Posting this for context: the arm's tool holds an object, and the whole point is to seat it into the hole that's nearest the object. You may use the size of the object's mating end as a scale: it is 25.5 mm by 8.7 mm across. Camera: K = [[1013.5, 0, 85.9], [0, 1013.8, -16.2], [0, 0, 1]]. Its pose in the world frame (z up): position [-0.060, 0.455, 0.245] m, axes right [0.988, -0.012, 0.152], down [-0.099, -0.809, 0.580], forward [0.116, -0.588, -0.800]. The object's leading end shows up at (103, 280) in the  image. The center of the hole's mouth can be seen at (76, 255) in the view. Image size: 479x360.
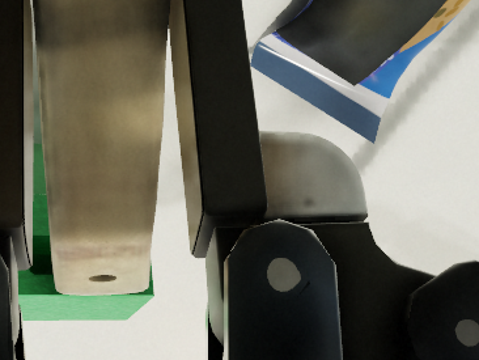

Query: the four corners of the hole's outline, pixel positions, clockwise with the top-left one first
(27, 235), (123, 236), (126, 275), (28, 274)
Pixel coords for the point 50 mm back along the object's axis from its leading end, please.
(103, 225)
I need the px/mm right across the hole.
3.5
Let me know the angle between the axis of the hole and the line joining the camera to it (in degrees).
21.6°
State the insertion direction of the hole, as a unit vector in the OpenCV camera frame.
[-0.25, 0.51, 0.82]
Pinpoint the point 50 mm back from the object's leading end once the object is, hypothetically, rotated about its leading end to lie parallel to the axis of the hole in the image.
(158, 222)
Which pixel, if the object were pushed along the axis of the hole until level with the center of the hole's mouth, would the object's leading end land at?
(102, 281)
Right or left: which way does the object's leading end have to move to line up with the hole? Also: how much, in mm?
Left, 7.3 mm
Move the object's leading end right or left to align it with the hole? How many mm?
Left, 7.3 mm
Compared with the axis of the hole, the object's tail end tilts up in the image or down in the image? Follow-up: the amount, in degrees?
Down, 1.5°
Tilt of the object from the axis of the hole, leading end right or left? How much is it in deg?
Right, 15.1°
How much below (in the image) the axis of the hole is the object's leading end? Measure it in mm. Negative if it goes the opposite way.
+6.7
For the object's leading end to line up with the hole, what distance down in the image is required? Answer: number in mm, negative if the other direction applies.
-6.7
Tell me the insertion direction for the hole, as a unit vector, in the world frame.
[-0.20, -0.89, -0.40]
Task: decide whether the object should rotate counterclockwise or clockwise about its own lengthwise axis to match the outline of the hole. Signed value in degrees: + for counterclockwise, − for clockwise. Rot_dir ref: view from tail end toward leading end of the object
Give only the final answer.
+1.6
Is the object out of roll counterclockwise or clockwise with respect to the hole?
Clockwise
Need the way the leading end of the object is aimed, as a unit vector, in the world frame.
[0.06, -0.92, -0.39]
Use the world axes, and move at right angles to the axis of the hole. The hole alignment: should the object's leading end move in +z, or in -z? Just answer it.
-z
